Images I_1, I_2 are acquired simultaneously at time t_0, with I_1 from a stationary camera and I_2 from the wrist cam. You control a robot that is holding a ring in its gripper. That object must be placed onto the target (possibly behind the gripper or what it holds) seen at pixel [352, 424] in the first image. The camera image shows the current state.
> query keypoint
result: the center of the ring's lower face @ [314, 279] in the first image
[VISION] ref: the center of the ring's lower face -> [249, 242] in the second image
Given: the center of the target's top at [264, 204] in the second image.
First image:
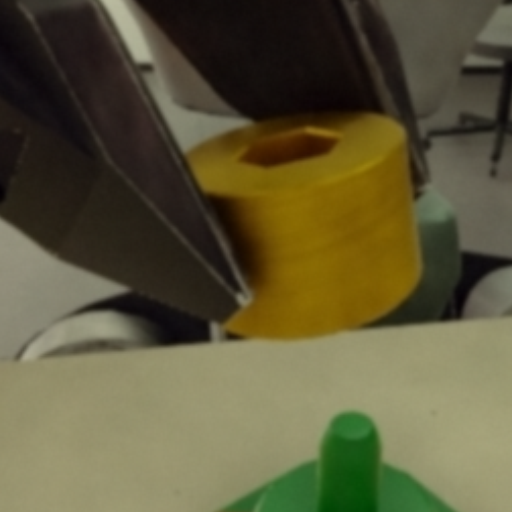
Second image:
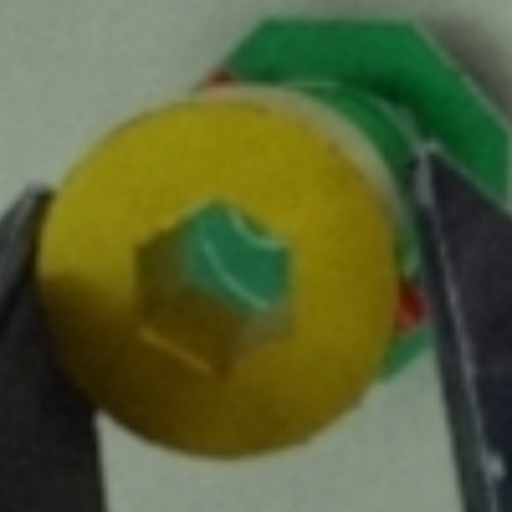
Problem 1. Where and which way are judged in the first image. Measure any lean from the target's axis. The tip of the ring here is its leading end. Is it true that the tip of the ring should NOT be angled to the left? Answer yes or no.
no

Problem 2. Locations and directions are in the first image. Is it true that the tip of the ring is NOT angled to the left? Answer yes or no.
yes

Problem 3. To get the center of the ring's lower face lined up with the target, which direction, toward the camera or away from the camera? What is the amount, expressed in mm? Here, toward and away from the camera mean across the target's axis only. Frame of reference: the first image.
2.1 mm away
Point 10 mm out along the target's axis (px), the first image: [355, 363]
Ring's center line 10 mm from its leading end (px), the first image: [299, 204]
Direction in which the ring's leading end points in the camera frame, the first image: [0.13, 0.90, 0.41]
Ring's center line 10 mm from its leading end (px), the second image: [230, 267]
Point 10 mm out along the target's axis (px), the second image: [235, 207]
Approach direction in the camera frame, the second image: [0.29, 0.00, 0.96]
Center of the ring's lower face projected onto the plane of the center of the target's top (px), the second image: [316, 229]
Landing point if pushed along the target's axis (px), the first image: [310, 433]

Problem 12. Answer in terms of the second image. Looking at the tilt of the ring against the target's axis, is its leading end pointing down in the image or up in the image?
Up

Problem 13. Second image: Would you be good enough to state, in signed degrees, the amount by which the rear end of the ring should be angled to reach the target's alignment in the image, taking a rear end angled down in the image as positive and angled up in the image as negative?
-9°
